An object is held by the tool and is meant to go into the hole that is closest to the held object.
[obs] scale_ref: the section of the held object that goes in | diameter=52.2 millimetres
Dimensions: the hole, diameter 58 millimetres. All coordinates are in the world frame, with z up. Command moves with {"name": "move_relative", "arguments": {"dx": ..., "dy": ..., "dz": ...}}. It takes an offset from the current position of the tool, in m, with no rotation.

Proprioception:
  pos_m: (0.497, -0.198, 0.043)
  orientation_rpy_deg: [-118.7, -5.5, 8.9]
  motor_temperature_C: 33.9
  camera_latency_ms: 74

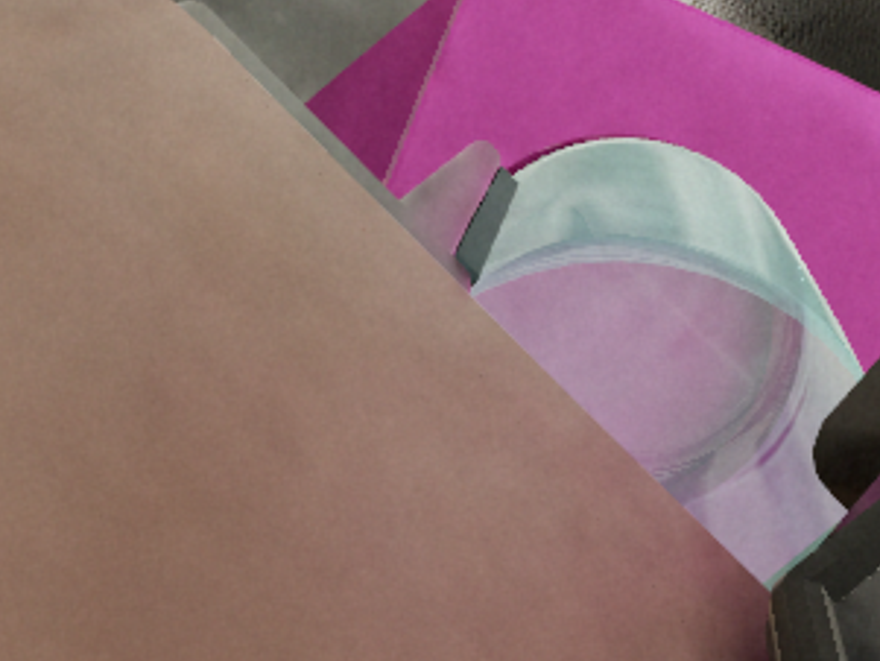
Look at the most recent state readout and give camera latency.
74 ms
